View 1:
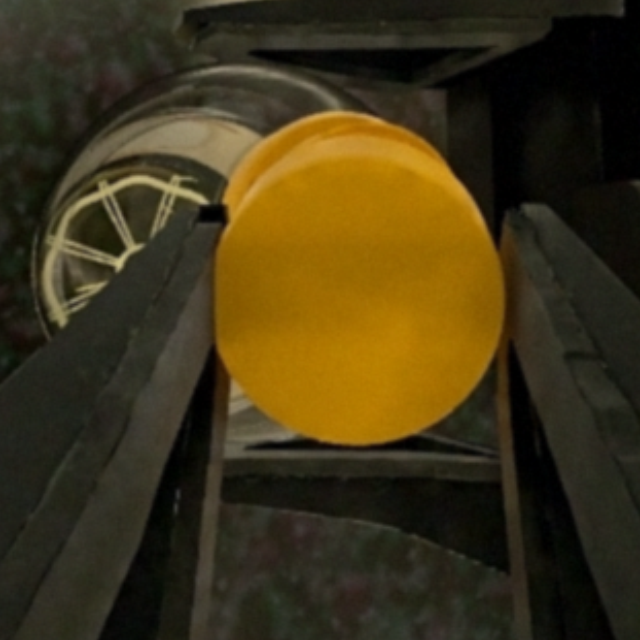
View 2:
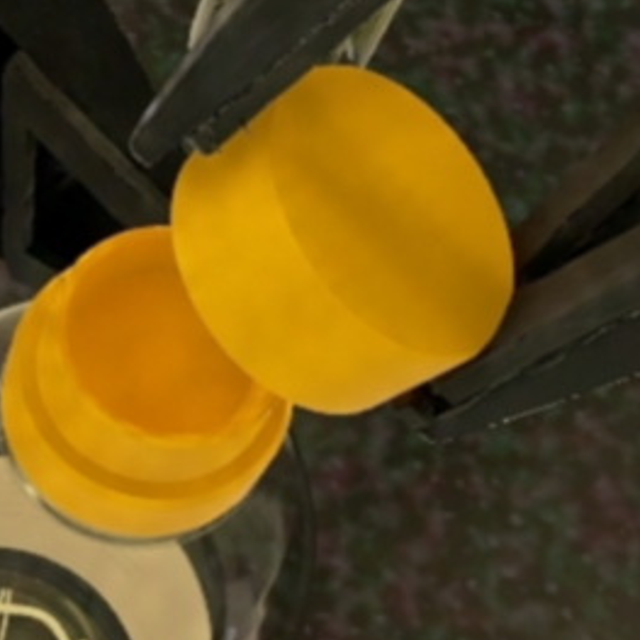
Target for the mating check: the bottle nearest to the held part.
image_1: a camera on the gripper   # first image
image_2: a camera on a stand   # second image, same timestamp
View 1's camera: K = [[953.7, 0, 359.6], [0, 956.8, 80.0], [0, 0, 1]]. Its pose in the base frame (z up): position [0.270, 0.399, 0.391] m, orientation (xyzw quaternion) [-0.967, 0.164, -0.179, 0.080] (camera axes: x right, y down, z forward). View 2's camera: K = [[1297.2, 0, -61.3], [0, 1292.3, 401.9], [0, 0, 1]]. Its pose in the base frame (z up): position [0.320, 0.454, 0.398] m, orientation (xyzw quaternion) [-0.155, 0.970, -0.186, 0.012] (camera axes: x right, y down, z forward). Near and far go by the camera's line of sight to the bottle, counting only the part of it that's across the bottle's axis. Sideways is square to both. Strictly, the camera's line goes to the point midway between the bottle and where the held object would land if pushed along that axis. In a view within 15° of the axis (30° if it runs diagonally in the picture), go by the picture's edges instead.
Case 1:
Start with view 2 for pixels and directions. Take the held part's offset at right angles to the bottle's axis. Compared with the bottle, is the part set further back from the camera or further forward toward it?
Further back

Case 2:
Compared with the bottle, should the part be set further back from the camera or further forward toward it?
Further forward

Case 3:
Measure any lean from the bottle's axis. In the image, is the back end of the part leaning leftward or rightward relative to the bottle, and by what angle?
Rightward, 21°

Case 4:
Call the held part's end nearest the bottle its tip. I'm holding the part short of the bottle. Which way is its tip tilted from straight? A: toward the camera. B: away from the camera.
A

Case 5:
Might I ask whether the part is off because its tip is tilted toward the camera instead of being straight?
Yes
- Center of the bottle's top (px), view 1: (375, 219)
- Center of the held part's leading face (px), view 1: (358, 268)
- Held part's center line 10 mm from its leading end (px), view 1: (356, 296)
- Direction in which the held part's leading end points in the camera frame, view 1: [0.01, -0.07, 1.00]
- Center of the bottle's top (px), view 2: (173, 331)
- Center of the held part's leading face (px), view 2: (296, 268)
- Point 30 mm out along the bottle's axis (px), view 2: (249, 175)
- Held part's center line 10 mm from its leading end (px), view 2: (375, 219)
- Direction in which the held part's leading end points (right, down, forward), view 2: [-0.46, 0.35, 0.82]
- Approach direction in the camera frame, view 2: [-0.03, 0.37, 0.93]
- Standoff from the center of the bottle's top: 12.3 mm
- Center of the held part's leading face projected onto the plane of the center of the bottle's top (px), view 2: (261, 324)
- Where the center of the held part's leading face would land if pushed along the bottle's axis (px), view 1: (325, 271)

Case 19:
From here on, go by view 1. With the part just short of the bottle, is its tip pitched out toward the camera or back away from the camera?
Back away from the camera

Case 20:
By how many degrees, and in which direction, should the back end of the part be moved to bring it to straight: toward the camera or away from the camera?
22°, away from the camera

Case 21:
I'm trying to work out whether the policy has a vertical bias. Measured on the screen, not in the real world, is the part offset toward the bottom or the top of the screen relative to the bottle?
Bottom
